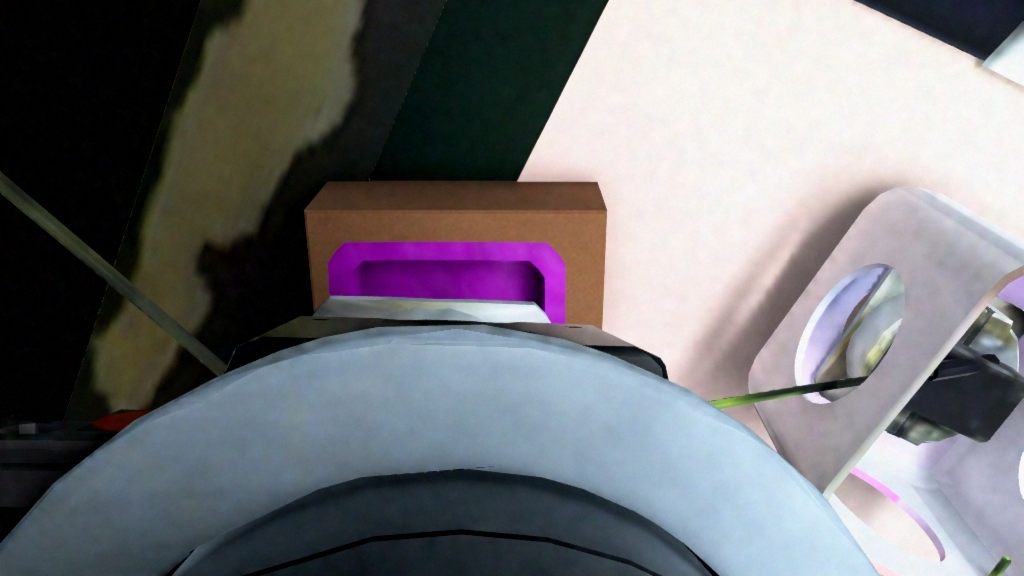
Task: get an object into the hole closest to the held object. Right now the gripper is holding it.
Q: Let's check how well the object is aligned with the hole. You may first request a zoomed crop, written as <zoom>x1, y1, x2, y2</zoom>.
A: <zoom>250, 110, 660, 520</zoom>
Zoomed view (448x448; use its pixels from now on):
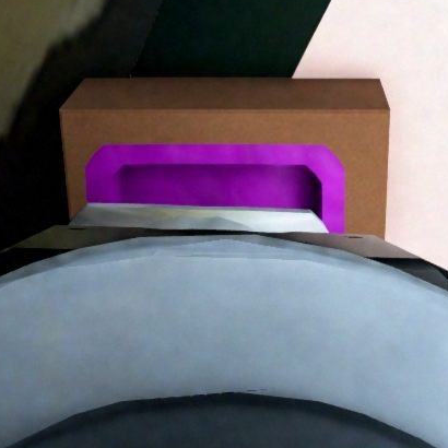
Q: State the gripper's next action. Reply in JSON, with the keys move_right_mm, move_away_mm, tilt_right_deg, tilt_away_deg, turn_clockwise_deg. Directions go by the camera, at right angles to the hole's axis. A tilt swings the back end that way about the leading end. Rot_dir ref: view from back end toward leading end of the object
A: {"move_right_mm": 2.1, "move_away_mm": 8.1, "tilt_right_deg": -4, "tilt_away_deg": 2, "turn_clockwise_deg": -4}
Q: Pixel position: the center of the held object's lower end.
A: (197, 312)
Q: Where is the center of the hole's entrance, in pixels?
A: (217, 255)
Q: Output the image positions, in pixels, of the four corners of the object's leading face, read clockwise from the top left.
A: (66, 198), (331, 206), (314, 413), (71, 410)
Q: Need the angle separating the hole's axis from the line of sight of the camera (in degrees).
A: 25.9
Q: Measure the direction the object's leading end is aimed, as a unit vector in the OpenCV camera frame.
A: [-0.07, -0.36, 0.93]
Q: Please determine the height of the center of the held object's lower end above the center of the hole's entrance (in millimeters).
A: 44.0
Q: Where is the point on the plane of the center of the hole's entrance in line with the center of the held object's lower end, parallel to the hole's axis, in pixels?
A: (214, 225)
